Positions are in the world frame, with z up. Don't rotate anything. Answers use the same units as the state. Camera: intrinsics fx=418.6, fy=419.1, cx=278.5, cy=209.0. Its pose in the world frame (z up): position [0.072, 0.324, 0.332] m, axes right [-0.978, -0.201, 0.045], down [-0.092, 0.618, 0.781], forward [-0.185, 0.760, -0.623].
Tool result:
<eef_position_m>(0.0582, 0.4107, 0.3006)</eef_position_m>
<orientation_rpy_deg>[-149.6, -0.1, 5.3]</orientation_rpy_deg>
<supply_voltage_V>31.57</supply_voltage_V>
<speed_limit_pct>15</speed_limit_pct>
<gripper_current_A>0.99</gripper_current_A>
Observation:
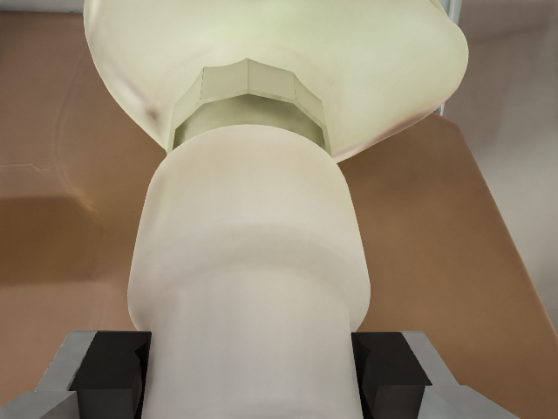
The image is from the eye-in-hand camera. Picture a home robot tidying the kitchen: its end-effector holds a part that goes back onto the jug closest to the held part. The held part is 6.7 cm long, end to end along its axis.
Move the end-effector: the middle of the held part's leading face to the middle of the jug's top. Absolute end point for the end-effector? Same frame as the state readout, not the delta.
(0.0586, 0.4074, 0.2830)
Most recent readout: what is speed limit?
15%
